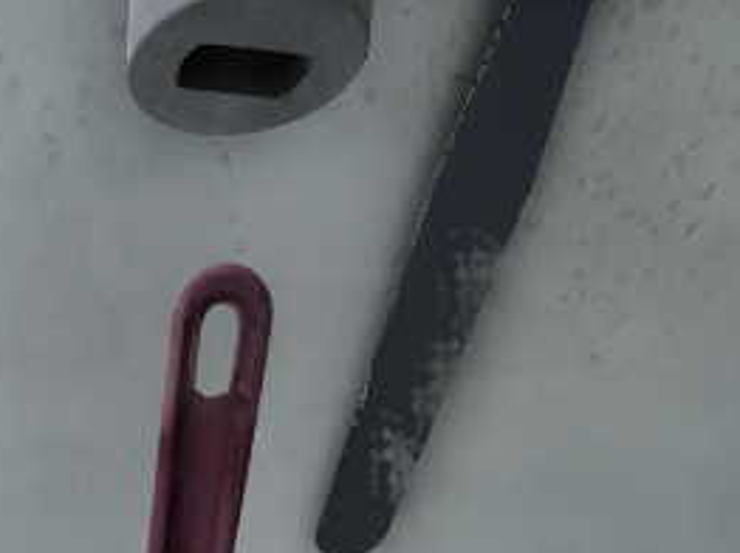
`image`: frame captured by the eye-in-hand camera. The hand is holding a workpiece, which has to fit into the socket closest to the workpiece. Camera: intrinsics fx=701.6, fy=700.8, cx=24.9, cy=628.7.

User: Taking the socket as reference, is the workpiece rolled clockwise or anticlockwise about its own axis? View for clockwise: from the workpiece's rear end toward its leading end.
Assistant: anticlockwise

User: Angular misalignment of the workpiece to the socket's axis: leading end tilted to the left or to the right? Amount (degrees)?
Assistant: 3° right

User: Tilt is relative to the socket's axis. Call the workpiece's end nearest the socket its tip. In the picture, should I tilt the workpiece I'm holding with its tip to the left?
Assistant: Yes

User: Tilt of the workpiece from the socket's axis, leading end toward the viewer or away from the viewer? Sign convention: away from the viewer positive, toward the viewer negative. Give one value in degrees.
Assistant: -14

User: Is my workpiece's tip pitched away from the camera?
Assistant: No.

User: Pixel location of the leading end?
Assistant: (228, 262)

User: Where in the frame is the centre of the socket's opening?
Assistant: (242, 72)

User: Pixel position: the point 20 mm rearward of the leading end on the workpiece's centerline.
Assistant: (214, 373)

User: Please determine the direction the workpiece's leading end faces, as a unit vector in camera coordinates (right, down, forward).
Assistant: [0.03, -0.92, -0.38]

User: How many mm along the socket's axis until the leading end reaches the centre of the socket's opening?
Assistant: 33 mm

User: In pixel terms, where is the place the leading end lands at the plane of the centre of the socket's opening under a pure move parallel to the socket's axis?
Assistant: (242, 71)
